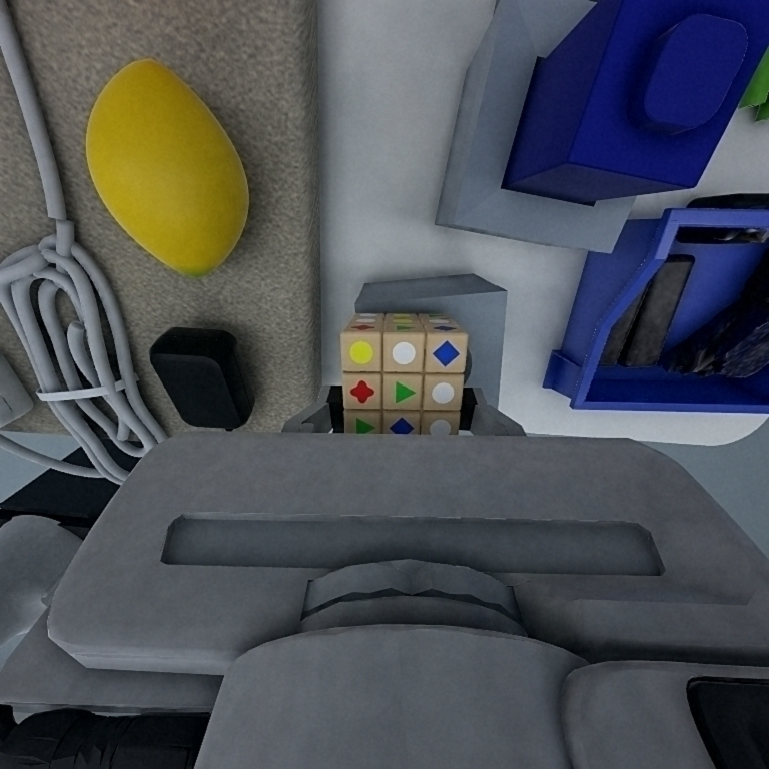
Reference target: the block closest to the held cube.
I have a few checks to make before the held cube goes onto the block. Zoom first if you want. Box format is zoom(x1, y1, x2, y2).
zoom(150, 100, 580, 530)
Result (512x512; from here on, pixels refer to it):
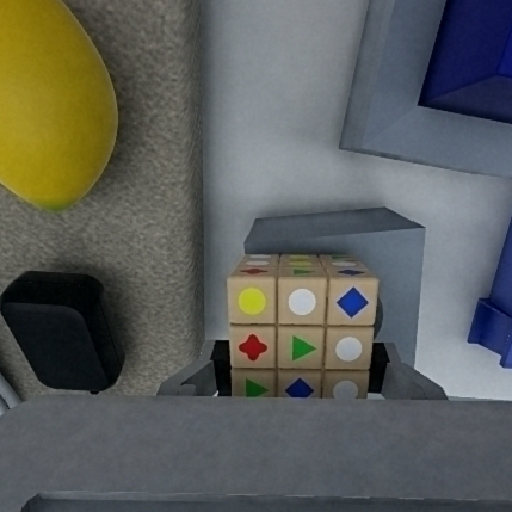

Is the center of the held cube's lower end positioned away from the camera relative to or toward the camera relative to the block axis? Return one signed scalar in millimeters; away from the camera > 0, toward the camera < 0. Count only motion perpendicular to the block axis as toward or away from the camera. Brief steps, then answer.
Leading end at [297, 307], block at [335, 318]
Gap along the axis ≈ 4.2 mm
Pushed straight on, it lands at [297, 305]
Its miss has a component of 21.4 px toward the camera
Scale that way ≈ 1.67 px/mm
Offset = 21.4 / 1.67 = 12.8 mm
So: -12.8

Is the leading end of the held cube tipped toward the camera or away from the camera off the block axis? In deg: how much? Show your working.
Leading end at [297, 307]
50 mm back along its center line: [300, 341]
If it were straight, that would be at [301, 352]
The difference has a component of 10.0 px toward the camera
At about 2.13 px/mm, that's 10.0 / 2.13 = 4.7 mm
Its back end leans asin(4.7 / 50) = 5° that way, so its leading end points away from the camera
So: Away, 5 degrees

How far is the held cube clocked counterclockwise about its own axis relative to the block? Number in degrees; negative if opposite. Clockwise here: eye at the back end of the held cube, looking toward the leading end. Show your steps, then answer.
Across its leading end, its midline runs from [244, 307] to [350, 308]
Matched to the block, that would run from [245, 311] to [350, 304]
So it's rolled about 5° clockwise
So: -5
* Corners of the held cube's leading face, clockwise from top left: [243, 253], [354, 254], [346, 357], [246, 355]
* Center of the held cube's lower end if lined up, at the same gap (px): [336, 321]
